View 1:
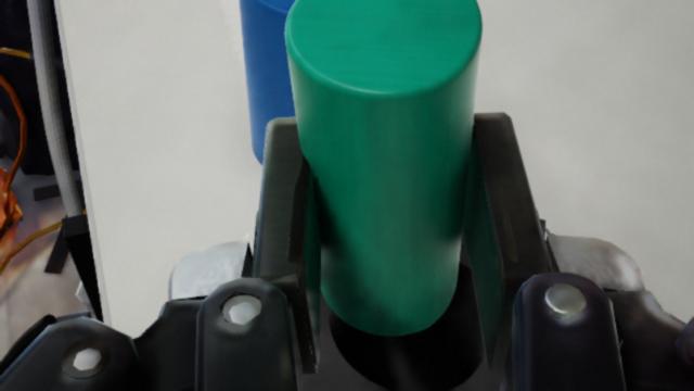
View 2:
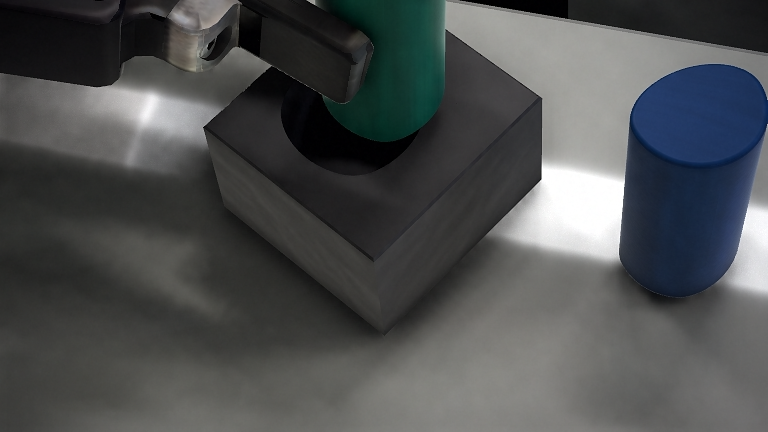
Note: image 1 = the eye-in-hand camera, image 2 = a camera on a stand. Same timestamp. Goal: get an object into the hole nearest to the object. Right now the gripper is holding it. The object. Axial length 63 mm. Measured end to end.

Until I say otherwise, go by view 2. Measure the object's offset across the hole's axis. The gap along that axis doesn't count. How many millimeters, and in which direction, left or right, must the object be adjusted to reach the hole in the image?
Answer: 7 mm, left

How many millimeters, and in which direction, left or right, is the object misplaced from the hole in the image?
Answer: 7 mm, right

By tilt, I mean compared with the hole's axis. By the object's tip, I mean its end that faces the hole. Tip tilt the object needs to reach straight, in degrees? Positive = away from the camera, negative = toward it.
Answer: +3°

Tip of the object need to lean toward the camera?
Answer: No

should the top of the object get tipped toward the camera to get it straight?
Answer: yes

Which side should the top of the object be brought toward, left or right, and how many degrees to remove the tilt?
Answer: Left, 3°
